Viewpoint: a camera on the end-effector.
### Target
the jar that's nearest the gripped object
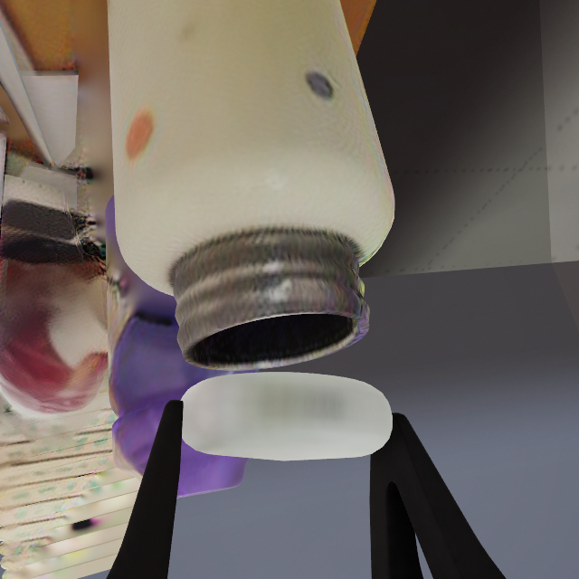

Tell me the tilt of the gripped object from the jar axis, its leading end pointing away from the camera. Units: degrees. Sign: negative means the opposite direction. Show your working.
Leading end at (285, 388)
10 mm back along its center line: (284, 430)
If it were straight, that would be at (291, 429)
The difference has a component of 0.1 px away from the camera
At about 0.5 px/mm, that's 0.1 / 0.5 = 0.2 mm
Its rear end leans asin(0.2 / 10) = 1° that way, so its leading end points towards the camera
Answer: -1
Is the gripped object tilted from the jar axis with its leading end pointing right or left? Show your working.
Leading end at (285, 388)
10 mm back along its center line: (284, 430)
If it were straight, that would be at (291, 429)
The difference has a component of 7.5 px left
At about 4.21 px/mm, that's 7.5 / 4.21 = 1.8 mm
Its rear end leans asin(1.8 / 10) = 10° that way, so its leading end points right
Answer: right
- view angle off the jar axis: 74 degrees
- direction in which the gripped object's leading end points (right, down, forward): [0.02, -0.93, 0.36]
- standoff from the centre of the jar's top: 11.3 mm
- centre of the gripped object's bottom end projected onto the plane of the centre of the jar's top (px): (278, 344)
